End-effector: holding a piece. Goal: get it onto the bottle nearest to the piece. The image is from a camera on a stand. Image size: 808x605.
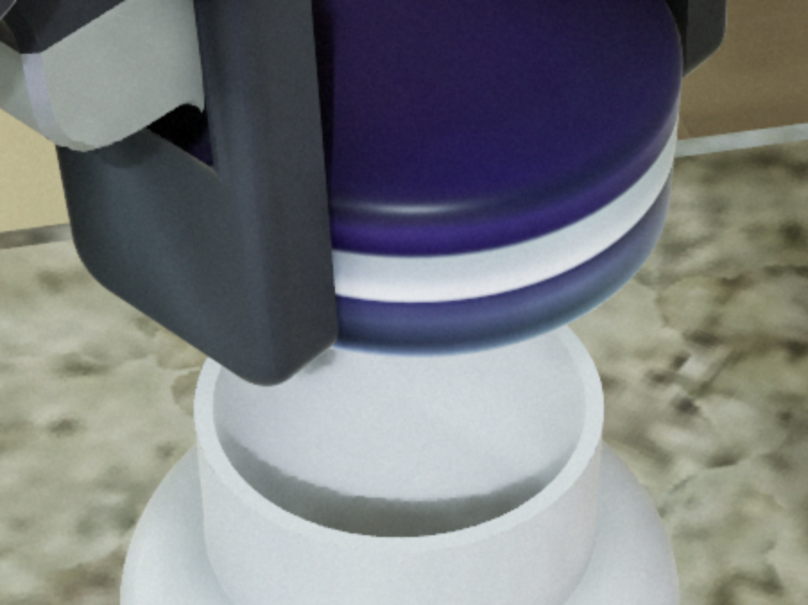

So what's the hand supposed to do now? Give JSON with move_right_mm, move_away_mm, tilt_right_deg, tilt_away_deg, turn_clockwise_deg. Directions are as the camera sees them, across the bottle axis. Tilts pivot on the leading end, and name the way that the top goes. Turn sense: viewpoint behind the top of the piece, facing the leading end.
{"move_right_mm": -1.5, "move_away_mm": -4.8, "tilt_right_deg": 0, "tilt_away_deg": 1, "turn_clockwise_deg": 0}
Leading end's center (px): (416, 183)
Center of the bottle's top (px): (400, 398)
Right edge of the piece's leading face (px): (669, 181)
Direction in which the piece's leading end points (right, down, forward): [-0.02, 0.67, 0.74]

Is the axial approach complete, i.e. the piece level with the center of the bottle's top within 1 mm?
No
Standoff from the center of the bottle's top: 19.0 mm
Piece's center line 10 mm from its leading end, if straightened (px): (415, 80)
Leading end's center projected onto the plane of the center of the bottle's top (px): (417, 359)
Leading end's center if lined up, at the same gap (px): (397, 223)
